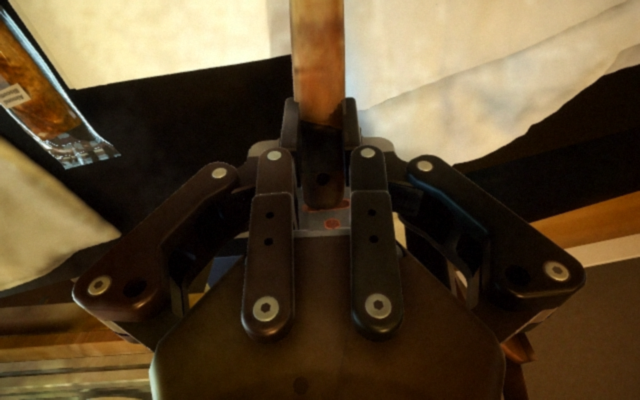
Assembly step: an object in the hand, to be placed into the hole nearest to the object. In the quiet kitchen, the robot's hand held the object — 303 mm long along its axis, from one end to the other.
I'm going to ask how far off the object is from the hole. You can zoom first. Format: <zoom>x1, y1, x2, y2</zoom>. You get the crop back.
<zoom>190, 20, 390, 220</zoom>
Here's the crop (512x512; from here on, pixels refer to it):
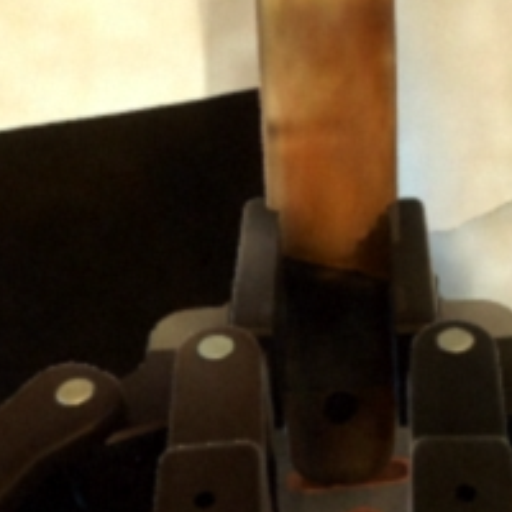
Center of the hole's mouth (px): [353, 473]
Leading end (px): [342, 475]
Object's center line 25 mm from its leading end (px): [338, 379]
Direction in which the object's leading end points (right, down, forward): [0.04, 0.78, 0.62]
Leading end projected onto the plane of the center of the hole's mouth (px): [342, 480]
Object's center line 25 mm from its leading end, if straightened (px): [338, 381]
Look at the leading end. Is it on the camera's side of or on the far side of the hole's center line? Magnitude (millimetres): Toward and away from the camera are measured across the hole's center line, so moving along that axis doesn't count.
2.2 mm to the camera's side
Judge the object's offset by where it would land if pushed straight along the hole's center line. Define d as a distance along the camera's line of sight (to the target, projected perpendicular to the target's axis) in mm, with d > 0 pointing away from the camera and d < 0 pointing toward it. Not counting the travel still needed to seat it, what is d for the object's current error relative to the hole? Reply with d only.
-2.2
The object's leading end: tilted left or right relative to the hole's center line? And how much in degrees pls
0°
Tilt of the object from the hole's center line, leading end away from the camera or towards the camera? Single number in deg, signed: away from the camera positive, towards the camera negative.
-1
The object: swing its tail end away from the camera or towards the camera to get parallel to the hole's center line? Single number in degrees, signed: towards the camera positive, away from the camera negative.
+1
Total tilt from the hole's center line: 1°
